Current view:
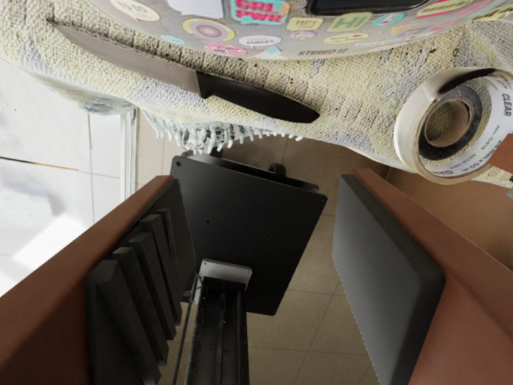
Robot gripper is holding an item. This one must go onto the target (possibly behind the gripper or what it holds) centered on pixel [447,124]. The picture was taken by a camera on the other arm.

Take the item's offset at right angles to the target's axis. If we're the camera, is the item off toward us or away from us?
toward us
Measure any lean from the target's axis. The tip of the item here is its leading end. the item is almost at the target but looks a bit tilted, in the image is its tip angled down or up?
its tip is angled up.
